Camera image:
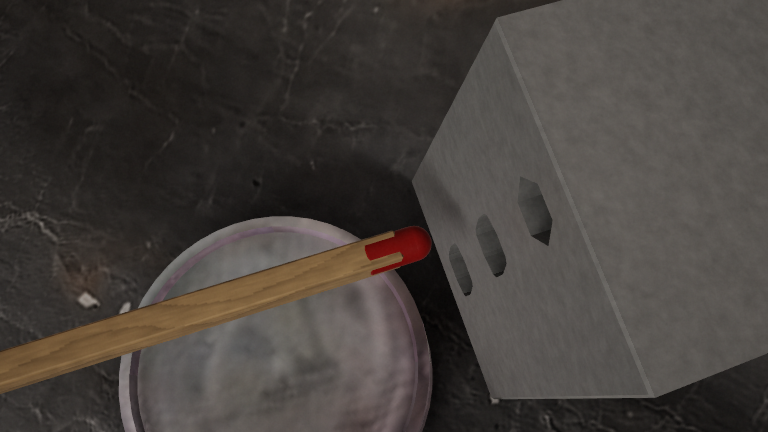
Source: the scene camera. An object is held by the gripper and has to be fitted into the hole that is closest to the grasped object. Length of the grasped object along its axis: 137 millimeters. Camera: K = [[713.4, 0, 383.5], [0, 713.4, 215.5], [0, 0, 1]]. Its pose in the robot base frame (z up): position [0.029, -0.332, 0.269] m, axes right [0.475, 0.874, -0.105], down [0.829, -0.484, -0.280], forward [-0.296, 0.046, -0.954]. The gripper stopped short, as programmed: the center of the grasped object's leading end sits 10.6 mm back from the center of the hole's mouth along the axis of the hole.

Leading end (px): [430, 238]
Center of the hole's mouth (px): [490, 245]
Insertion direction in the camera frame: [0.94, -0.29, 0.19]
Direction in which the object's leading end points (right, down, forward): [0.94, -0.29, 0.17]
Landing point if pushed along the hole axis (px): [478, 222]
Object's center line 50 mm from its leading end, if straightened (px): [186, 317]
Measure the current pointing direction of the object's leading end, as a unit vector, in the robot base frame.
[0.16, 0.97, -0.18]
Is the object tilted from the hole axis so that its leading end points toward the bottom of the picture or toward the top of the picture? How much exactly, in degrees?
Down, 1°
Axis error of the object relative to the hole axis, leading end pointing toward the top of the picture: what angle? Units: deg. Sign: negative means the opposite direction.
-1
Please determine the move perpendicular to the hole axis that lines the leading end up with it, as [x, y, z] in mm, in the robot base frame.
[5.7, -0.6, 1.4]
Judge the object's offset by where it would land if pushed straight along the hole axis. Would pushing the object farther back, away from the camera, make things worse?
Yes
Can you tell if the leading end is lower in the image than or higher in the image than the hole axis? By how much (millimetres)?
Higher, 5.2 mm
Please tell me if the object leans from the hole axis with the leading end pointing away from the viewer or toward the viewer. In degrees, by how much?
Toward, 1°
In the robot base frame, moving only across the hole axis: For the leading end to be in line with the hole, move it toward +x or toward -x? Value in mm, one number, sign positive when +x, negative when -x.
5.7
